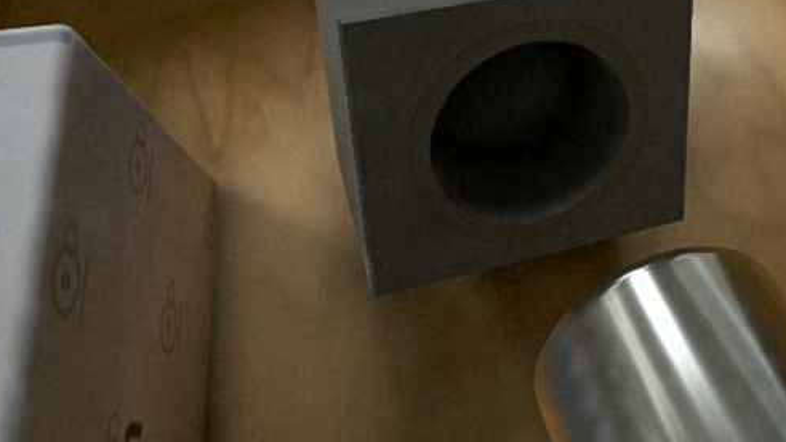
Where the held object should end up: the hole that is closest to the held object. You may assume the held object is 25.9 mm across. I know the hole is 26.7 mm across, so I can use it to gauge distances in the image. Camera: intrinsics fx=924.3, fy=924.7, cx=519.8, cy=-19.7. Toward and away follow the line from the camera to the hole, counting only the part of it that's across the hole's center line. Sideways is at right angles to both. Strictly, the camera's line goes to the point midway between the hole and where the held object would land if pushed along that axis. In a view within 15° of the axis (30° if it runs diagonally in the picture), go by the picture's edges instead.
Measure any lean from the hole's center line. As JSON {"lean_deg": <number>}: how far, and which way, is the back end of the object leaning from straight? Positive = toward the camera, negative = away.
{"lean_deg": -10}

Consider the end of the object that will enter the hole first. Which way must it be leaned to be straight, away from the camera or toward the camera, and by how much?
Away from the camera, 10°

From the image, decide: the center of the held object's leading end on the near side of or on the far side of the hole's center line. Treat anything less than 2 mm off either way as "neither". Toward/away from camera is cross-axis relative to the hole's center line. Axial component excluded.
Far side

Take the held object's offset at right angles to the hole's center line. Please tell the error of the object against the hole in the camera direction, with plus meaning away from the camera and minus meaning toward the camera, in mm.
+4 mm
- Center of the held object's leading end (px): (651,331)
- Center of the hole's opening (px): (532,136)
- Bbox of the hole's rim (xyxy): [430, 40, 629, 223]
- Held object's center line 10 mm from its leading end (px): (699,421)
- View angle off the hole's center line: 37°
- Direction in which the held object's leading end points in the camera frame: [-0.33, -0.52, 0.79]
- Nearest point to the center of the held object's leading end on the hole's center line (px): (637,304)
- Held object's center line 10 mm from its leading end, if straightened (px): (699,409)
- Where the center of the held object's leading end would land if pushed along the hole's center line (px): (544,158)
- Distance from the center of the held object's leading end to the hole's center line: 4 mm
